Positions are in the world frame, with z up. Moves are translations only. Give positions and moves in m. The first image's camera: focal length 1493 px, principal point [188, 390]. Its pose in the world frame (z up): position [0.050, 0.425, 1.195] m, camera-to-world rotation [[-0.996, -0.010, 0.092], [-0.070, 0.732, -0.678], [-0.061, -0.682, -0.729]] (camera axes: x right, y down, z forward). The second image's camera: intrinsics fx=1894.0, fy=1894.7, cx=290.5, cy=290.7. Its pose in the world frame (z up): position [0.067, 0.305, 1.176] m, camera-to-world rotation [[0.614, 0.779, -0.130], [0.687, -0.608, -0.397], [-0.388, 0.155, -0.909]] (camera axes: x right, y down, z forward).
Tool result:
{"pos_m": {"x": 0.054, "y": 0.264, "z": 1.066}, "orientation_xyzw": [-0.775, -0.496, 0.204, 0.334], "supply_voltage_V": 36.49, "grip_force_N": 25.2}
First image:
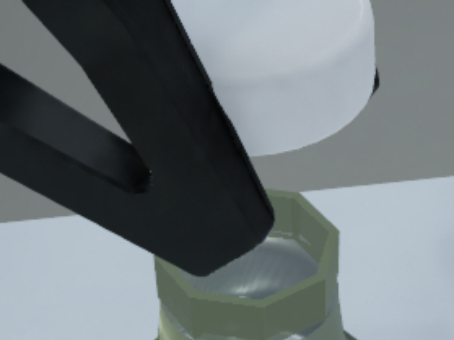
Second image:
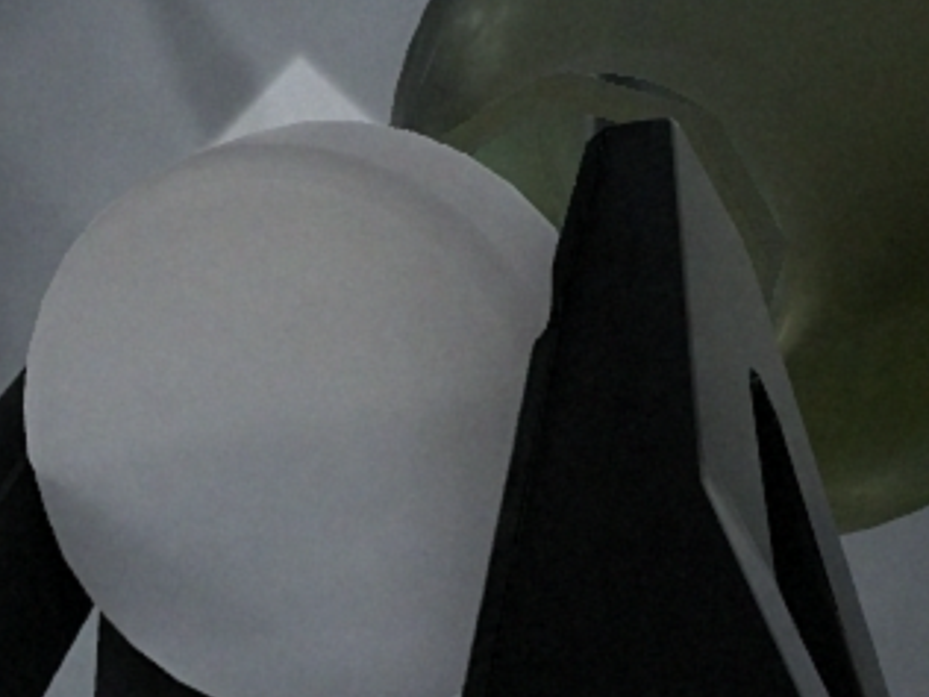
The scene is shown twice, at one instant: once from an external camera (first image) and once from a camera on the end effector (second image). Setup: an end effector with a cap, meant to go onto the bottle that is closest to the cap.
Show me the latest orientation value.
[-0.775, -0.496, 0.204, 0.334]
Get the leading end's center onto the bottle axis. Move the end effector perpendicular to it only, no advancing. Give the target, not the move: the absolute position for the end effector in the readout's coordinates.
{"x": 0.055, "y": 0.271, "z": 1.066}
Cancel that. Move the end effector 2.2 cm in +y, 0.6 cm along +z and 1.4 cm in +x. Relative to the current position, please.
{"x": 0.014, "y": 0.022, "z": 0.006}
